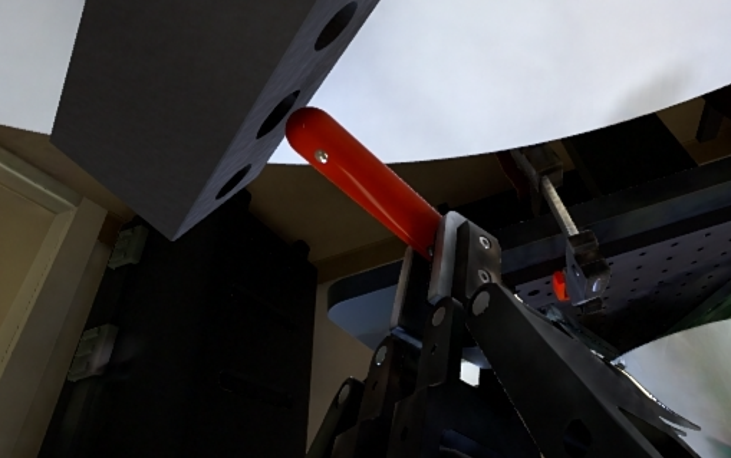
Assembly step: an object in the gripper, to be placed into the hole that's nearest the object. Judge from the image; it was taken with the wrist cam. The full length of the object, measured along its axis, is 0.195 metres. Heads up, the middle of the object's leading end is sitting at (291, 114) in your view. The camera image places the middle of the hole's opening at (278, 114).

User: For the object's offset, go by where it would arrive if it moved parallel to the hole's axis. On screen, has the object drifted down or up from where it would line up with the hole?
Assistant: Up
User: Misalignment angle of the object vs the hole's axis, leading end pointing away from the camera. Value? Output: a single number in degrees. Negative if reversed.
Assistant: 0
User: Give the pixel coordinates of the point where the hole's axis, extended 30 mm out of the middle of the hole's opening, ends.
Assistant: (345, 172)
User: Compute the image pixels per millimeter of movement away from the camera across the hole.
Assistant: 0.7
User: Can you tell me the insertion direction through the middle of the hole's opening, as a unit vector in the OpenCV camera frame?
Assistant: [-0.75, -0.66, -0.08]
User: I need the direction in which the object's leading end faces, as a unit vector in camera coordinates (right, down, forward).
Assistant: [-0.75, -0.66, -0.09]
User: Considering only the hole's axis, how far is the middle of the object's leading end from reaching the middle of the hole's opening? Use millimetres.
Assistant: 3 mm
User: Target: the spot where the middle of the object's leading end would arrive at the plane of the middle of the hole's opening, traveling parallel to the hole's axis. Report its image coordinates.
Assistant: (284, 109)
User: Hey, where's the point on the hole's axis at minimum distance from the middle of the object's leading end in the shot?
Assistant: (284, 120)
